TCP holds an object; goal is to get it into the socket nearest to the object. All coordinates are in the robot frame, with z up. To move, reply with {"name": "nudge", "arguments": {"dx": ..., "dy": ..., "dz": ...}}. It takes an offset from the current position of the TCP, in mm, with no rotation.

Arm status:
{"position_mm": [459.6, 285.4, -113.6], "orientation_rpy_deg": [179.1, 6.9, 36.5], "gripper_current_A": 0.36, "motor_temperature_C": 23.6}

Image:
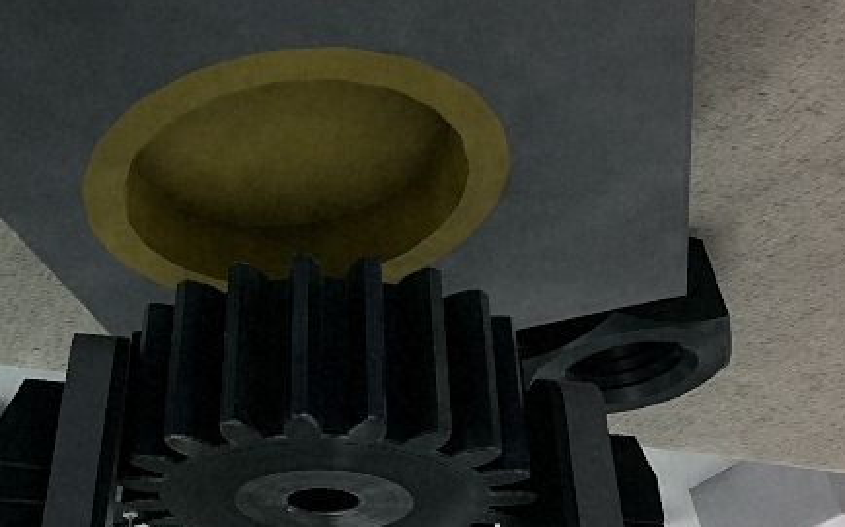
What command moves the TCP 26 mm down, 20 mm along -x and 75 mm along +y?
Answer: {"name": "nudge", "arguments": {"dx": -20.0, "dy": 75.0, "dz": -26.0}}
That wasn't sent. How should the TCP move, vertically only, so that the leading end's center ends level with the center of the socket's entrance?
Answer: {"name": "nudge", "arguments": {"dx": 0.0, "dy": 0.0, "dz": -27.6}}
